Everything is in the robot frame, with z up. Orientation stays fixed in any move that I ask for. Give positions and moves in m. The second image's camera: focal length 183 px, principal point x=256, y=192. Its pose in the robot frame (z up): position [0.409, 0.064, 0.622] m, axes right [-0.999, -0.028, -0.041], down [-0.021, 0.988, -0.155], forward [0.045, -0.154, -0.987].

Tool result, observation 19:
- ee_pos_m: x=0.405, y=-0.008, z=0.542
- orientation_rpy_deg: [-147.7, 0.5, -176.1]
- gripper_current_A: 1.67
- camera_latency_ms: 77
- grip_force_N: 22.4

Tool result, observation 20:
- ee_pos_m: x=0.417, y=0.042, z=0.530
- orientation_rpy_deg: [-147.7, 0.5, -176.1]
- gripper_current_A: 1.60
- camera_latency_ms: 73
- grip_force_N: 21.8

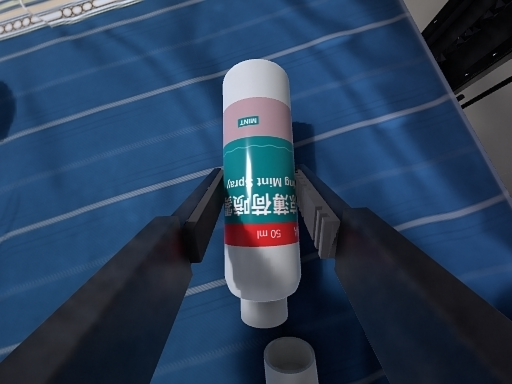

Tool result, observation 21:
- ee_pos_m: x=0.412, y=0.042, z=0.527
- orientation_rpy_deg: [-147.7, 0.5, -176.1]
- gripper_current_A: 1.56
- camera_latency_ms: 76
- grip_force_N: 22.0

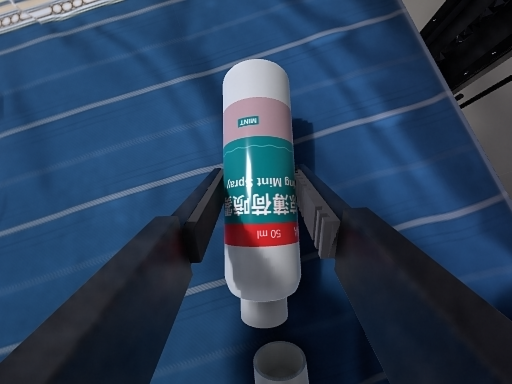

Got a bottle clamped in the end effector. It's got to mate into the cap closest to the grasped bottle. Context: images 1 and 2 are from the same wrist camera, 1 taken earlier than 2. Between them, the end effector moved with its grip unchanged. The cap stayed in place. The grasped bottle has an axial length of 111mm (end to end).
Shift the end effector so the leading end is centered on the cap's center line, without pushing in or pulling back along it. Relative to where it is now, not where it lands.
x=-0.005, y=-0.001, z=-0.009
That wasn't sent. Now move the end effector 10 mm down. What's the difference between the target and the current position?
x=0.000, y=0.000, z=-0.010
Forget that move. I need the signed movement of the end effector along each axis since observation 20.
x=-0.005, y=0.000, z=-0.003
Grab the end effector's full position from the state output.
x=0.412, y=0.042, z=0.527
